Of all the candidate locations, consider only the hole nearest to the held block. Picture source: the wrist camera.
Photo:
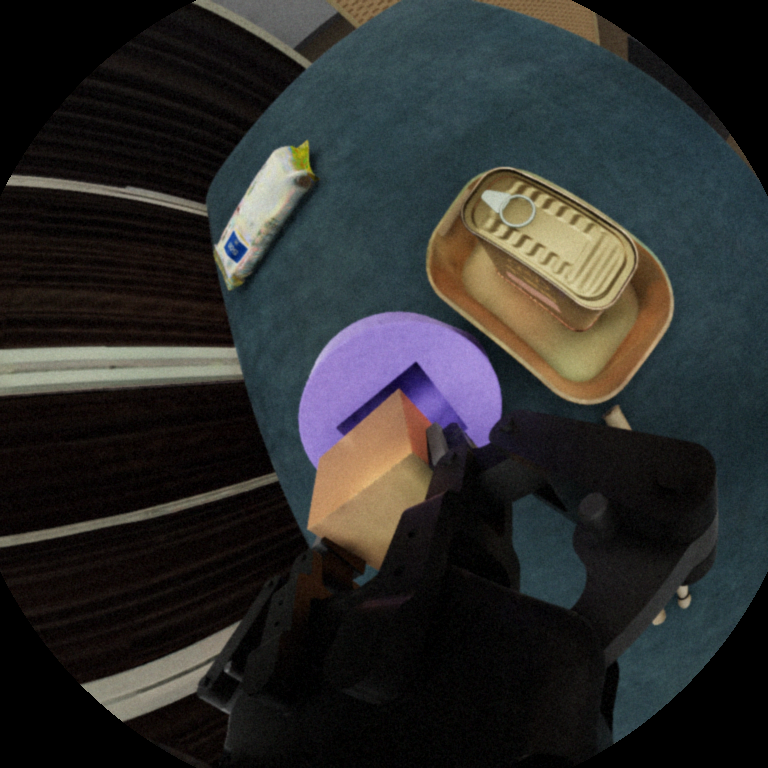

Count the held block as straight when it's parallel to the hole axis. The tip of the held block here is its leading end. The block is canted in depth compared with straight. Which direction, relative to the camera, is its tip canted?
Away from the camera

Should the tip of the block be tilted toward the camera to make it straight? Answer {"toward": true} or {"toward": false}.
{"toward": true}

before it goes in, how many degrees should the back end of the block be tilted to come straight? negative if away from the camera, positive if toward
-2°

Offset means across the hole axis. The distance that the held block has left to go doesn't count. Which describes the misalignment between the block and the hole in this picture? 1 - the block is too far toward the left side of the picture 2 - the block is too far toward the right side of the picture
1

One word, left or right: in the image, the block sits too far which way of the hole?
left

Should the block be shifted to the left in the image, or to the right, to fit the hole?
It should be shifted to the right.

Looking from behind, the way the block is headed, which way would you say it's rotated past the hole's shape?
Counterclockwise.
